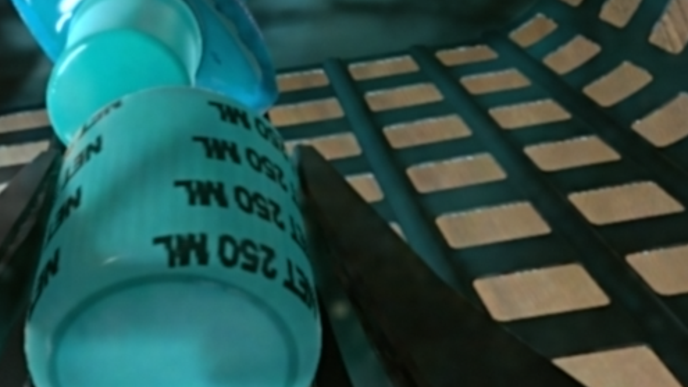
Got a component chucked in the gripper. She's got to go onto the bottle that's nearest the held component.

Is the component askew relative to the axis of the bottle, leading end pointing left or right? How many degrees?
1° left
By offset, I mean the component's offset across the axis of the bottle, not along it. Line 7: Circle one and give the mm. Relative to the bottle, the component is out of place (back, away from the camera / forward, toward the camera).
Back, away from the camera, 4.6 mm
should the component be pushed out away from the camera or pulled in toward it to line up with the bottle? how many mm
pulled in toward the camera, 4.6 mm
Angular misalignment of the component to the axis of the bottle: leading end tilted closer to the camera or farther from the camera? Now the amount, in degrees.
11° closer
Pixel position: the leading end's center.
(178, 178)
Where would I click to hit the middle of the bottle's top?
(119, 102)
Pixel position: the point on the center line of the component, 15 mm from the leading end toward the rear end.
(175, 263)
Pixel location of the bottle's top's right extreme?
(192, 112)
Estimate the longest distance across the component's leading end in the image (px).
228
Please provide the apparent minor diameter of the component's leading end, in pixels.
184
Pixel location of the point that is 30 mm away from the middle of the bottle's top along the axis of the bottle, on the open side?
(92, 208)
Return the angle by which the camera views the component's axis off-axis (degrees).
41
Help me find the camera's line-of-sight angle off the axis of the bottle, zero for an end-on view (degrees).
24
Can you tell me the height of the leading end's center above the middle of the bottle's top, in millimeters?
13.1
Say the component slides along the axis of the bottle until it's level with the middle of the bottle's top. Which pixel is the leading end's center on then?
(179, 136)
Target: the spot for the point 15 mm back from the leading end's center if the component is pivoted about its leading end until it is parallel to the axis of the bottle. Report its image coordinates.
(176, 244)
